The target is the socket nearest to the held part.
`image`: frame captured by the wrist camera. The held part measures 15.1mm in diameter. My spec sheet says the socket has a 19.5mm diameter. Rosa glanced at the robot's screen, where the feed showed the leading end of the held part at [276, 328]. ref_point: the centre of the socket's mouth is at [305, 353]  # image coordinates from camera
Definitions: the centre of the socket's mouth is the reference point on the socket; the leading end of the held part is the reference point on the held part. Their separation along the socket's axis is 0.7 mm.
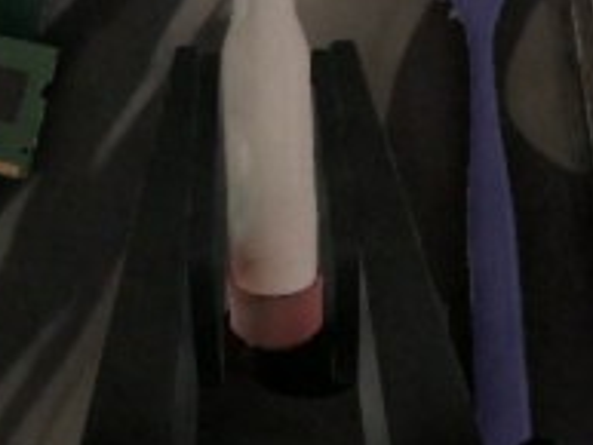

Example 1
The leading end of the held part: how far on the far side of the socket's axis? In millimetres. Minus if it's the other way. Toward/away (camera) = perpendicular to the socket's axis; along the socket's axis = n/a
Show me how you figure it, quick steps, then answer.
Leading end at [276, 328], socket at [305, 353]
Gap along the axis ≈ 0.7 mm
Pushed straight in, it lands at [276, 332]
Its miss has a component of 20.1 px away from the camera
Scale that way ≈ 4.21 px/mm
Offset = 20.1 / 4.21 = 4.8 mm
=> 4.8

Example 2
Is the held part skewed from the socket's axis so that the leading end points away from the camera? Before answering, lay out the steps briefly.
If it were straight, the held part would be seen about 54° from end-on
It's seen about 61° from end-on
Its tail end leans 61 - 54 = 7° away from the camera, so its leading end points towards the camera
=> no

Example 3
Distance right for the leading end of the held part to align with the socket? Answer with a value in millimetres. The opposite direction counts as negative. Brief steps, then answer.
Leading end at [276, 328], socket at [305, 353]
Gap along the axis ≈ 0.7 mm
Pushed straight in, it lands at [276, 332]
Its miss has a component of 28.9 px left
Scale that way ≈ 6.29 px/mm
Offset = 28.9 / 6.29 = 4.6 mm
=> 4.6
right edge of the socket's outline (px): [368, 353]
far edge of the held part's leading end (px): [277, 305]
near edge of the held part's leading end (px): [276, 354]
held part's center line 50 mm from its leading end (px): [264, 22]
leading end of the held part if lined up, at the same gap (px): [305, 348]
